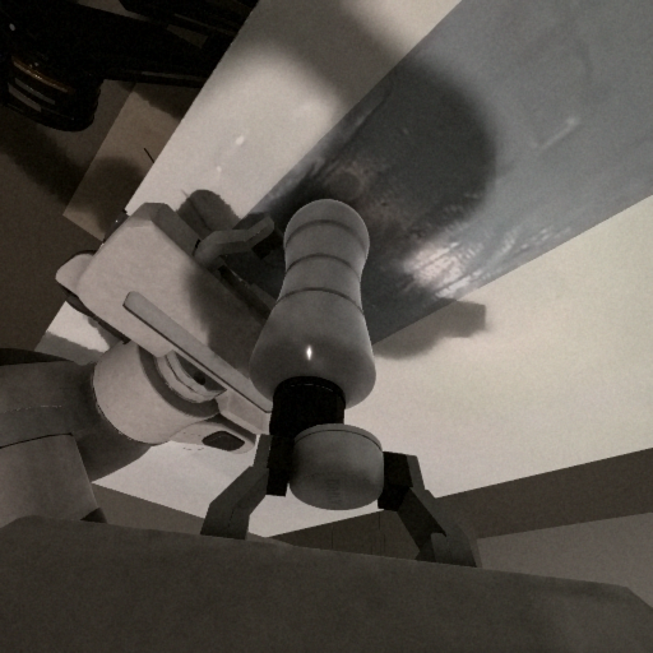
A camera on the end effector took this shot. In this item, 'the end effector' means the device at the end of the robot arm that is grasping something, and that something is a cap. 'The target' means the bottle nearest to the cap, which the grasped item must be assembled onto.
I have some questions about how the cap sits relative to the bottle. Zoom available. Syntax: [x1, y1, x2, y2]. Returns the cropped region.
[220, 340, 460, 580]
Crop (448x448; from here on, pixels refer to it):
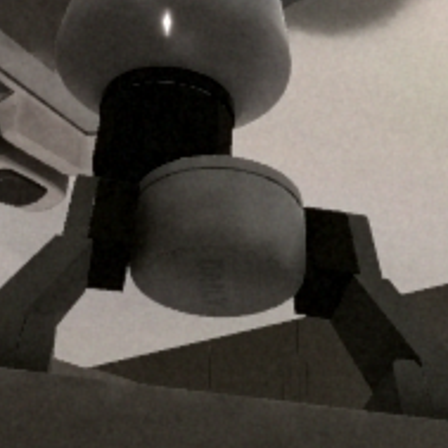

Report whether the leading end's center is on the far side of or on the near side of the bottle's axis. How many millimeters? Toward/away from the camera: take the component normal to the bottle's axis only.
1 mm to the far side

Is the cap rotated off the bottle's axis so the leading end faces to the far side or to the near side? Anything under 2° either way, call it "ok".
far side

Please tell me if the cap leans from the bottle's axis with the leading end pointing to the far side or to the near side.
far side

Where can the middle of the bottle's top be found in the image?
x=161, y=174

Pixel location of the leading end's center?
x=217, y=203

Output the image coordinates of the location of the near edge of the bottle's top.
x=161, y=136

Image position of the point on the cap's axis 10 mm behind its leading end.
x=216, y=244

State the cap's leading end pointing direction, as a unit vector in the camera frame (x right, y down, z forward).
[0.04, -0.64, 0.77]

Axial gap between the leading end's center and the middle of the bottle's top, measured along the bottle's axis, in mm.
6 mm

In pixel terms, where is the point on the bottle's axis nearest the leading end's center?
x=158, y=197

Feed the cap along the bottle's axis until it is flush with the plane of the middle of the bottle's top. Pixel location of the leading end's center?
x=218, y=180
